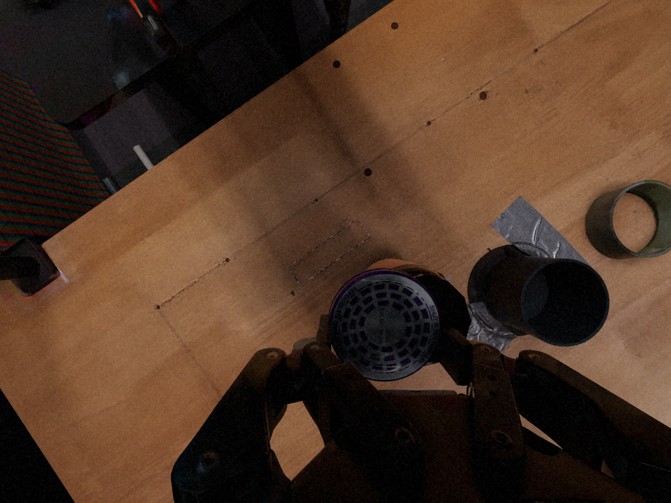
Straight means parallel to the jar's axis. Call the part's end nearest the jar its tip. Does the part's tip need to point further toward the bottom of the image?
Yes

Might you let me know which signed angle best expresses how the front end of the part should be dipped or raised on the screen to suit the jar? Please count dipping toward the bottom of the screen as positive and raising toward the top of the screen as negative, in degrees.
+3°

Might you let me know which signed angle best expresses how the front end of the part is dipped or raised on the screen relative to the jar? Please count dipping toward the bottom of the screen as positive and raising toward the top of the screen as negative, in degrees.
-3°

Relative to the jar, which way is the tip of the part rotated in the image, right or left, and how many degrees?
Left, 2 degrees

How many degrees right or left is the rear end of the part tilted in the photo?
2° right.

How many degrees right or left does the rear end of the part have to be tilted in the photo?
2° left.

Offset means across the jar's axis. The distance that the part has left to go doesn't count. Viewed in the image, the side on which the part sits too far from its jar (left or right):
Left

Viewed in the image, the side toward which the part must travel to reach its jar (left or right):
Right

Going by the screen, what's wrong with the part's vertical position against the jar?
It's high
